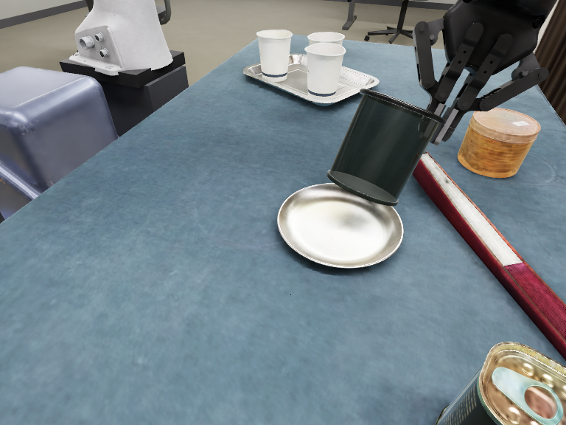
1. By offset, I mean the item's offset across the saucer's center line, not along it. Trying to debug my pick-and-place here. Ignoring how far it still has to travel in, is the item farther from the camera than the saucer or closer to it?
Farther

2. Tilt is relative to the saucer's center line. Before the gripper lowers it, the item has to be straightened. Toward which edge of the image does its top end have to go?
Left

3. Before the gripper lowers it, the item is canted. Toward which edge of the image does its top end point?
Right

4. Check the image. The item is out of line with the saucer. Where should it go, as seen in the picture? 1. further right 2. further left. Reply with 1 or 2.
2

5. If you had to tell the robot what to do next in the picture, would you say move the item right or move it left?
I'd say move it left.

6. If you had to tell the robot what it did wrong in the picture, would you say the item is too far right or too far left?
I'd say it's too far right.

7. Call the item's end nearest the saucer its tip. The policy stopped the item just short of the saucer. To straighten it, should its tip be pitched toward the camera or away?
Its tip should be pitched away from the camera.

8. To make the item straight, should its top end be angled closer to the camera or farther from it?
It should be angled closer to the camera.
